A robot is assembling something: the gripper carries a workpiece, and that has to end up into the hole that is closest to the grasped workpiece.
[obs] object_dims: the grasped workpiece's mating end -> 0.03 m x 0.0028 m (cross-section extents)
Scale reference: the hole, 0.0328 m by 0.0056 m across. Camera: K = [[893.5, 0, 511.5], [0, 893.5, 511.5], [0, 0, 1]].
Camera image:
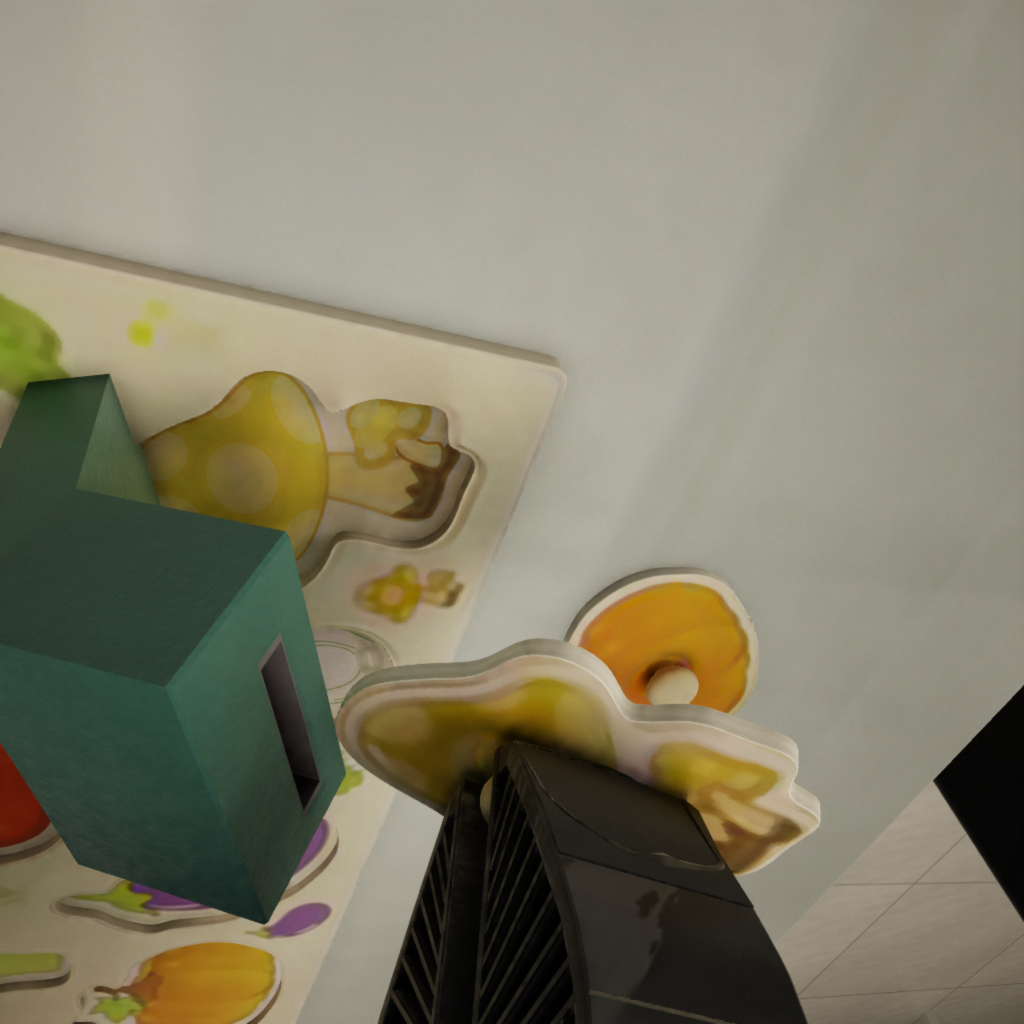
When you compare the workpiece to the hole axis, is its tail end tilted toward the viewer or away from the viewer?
away
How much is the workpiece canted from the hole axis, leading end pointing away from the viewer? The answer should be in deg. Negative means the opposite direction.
-1.9
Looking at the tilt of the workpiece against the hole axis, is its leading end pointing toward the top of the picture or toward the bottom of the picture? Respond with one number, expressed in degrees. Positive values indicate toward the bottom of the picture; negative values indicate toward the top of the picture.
4.0
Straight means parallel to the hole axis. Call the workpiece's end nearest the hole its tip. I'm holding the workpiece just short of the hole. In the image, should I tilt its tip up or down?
Up
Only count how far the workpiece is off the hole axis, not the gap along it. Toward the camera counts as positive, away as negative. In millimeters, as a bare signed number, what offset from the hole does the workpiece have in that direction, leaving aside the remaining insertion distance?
-2.5
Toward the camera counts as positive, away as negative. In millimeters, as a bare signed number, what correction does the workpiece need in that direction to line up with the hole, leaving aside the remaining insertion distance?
2.5
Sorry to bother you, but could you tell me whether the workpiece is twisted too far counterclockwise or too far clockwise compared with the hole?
Counterclockwise
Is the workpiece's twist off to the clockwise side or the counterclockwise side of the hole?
counterclockwise
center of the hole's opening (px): [293, 730]
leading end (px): [338, 725]
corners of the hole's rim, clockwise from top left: [281, 639], [320, 780], [303, 810], [260, 670]
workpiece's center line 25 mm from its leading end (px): [505, 755]
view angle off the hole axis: 65.8 degrees
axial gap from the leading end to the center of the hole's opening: 0.0055 m
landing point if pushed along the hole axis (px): [305, 716]
